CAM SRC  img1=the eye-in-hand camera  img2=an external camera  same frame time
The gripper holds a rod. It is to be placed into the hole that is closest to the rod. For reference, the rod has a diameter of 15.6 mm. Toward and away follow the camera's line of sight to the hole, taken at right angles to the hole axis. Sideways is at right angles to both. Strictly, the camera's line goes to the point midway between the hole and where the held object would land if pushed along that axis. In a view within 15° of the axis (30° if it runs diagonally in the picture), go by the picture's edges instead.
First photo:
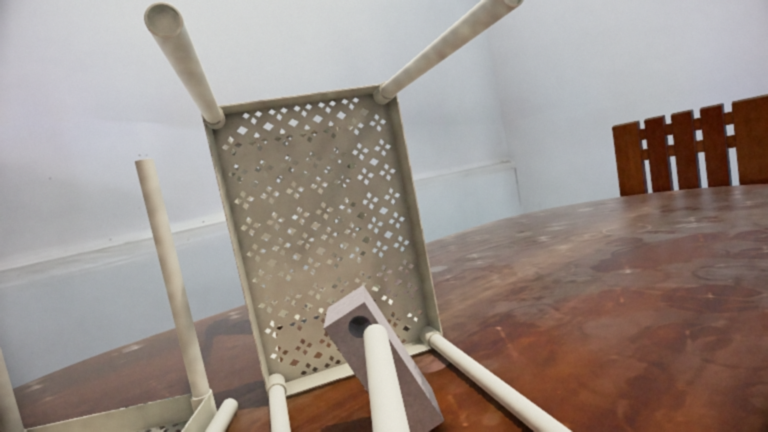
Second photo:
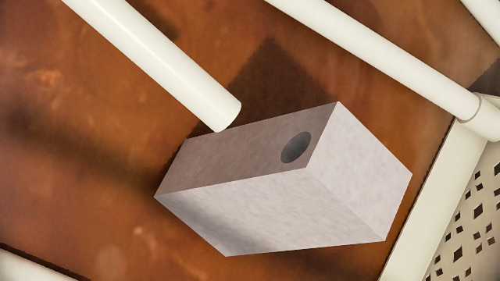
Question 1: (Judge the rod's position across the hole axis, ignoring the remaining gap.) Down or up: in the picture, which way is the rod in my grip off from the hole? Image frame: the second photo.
down

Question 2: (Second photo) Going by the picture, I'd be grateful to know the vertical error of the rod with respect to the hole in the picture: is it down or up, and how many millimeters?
Down, 9.8 mm

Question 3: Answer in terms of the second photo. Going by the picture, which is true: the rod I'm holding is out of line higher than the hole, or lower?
lower

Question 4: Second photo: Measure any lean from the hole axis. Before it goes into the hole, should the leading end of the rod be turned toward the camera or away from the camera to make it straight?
away

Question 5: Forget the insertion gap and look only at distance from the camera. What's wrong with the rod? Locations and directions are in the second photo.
Too close to the camera.
